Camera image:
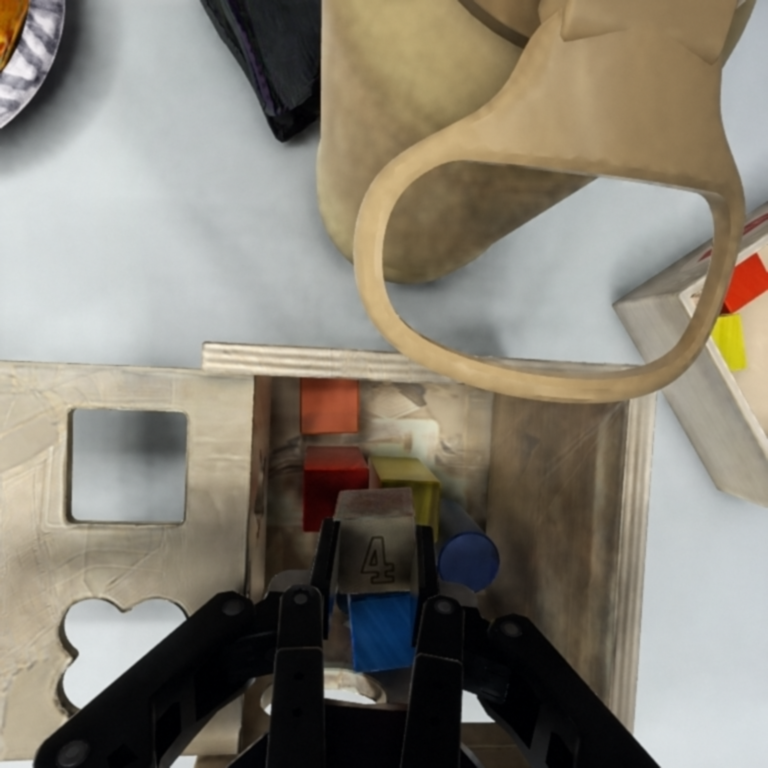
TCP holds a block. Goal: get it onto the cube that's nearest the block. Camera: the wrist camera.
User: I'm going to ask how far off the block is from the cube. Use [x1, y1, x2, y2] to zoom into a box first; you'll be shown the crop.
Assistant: [210, 390, 450, 630]
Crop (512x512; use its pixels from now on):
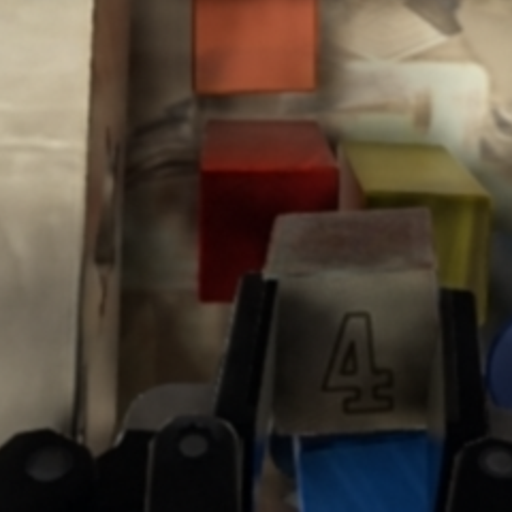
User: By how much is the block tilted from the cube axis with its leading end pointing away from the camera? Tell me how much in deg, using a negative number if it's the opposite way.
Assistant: -5
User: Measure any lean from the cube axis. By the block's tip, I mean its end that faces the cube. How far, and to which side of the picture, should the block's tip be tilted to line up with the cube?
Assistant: 8° to the left
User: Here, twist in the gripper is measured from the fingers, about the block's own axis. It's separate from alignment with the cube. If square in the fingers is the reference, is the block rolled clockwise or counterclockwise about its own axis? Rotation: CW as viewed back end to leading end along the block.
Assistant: Counterclockwise
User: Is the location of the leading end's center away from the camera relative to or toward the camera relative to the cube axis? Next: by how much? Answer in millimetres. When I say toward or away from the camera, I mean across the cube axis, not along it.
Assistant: Away, 7.5 mm
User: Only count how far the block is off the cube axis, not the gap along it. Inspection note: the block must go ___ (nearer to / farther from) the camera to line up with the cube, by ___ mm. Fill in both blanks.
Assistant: Nearer to, 7.5 mm
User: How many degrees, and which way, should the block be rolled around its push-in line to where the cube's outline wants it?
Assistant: 5° clockwise.
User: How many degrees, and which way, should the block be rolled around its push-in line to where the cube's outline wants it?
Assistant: 5° clockwise.
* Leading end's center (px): (357, 282)
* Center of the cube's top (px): (269, 235)
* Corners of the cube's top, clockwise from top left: (199, 166), (340, 166), (337, 304), (196, 305)
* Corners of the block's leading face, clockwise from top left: (275, 213), (430, 205), (437, 349), (286, 357)
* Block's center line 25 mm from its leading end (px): (355, 345)
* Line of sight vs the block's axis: 24°
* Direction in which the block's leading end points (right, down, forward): [0.00, -0.18, 0.98]
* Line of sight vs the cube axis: 15°
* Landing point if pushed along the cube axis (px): (347, 252)
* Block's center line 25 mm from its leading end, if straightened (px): (372, 328)
